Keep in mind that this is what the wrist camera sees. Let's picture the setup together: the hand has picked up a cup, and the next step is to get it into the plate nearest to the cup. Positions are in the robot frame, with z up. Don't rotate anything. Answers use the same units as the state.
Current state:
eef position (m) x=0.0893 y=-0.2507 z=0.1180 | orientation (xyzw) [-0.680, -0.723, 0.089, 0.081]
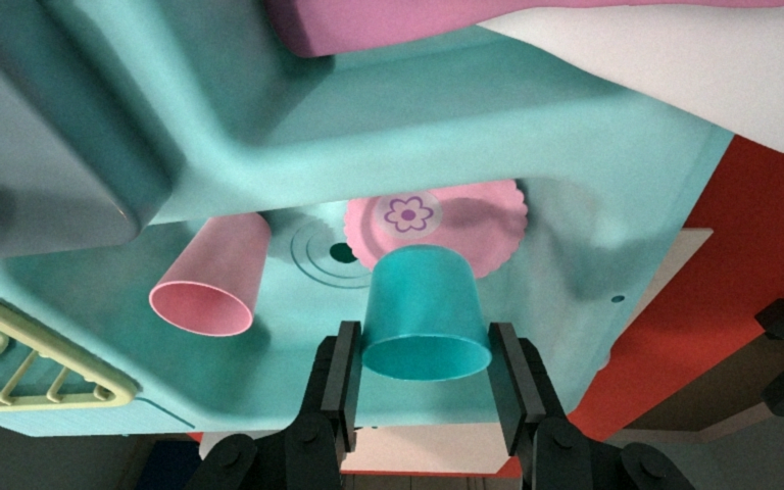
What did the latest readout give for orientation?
[-0.680, -0.723, 0.089, 0.081]

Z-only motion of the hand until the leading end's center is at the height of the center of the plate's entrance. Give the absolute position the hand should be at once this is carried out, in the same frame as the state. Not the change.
x=0.0893 y=-0.2507 z=0.0920

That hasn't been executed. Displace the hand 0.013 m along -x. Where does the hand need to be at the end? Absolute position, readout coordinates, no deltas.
x=0.0763 y=-0.2507 z=0.1180
